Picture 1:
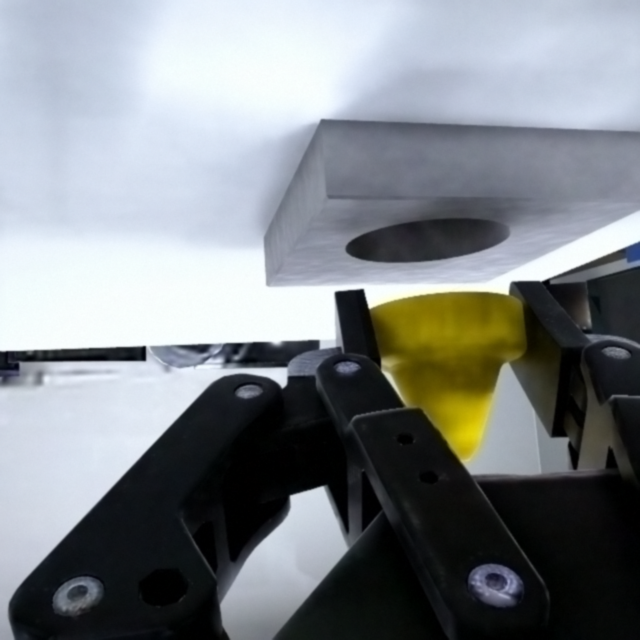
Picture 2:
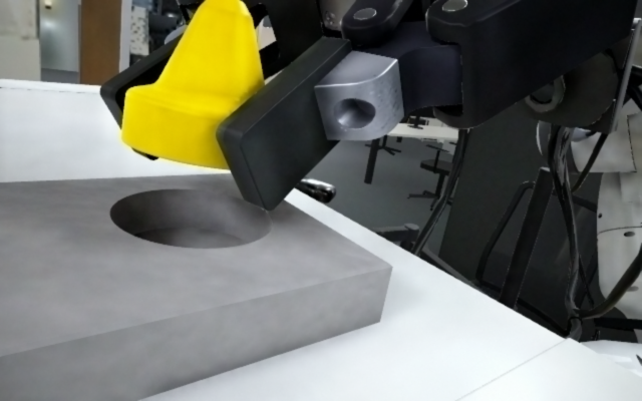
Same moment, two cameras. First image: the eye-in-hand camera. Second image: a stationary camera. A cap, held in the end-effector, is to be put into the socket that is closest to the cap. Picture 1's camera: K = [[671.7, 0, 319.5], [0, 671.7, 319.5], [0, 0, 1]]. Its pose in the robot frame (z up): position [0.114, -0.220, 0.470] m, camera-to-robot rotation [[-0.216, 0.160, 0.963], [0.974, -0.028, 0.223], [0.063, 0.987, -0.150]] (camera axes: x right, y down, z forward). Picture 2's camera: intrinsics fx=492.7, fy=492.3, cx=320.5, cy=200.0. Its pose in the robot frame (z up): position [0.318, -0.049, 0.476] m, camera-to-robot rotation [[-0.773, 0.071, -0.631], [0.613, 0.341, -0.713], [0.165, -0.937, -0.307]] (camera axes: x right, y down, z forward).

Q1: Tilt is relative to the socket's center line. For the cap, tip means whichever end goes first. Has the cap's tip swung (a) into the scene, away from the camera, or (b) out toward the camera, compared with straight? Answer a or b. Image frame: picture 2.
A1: b
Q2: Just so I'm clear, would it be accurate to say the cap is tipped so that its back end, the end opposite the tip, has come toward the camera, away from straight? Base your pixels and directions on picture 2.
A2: No
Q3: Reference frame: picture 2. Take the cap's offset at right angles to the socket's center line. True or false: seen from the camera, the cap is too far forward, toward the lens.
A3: True
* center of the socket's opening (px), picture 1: [426, 243]
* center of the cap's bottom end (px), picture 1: [439, 312]
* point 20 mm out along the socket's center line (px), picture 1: [433, 323]
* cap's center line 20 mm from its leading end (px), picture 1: [447, 395]
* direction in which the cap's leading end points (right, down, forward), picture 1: [-0.05, -0.97, 0.23]
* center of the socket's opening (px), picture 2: [194, 214]
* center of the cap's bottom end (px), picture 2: [205, 150]
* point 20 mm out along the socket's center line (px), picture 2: [202, 138]
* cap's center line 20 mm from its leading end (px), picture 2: [218, 66]
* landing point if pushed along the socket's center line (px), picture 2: [199, 217]
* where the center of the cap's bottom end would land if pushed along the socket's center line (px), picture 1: [433, 242]
